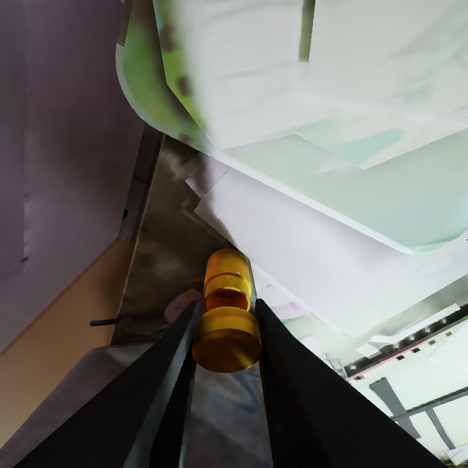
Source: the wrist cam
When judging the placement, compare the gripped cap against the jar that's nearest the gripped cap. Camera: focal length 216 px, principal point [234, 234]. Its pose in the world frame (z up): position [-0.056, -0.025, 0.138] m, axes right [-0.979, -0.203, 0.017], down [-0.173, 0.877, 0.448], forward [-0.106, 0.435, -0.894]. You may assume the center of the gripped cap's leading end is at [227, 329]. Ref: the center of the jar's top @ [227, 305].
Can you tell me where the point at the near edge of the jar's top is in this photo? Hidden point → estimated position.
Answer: [227, 286]
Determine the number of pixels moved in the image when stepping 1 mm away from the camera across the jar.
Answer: 1.4
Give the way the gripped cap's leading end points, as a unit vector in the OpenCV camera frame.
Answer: [-0.03, -0.45, 0.89]
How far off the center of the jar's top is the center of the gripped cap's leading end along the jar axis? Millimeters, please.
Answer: 17 mm
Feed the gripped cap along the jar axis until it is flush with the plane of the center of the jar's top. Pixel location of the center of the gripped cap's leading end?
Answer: [227, 301]
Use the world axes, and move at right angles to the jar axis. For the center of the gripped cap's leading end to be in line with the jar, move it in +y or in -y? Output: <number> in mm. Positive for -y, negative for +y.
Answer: -2
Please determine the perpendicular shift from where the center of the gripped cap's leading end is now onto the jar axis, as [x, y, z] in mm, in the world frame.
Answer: [-0.2, 2.4, 0.0]
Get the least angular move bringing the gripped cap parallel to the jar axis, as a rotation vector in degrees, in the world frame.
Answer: [0, 1, 0]
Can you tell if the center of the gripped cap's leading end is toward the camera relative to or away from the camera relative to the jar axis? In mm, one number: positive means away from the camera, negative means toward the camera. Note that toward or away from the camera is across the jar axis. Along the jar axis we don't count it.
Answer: -2
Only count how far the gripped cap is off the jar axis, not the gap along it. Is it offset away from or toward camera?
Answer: Toward
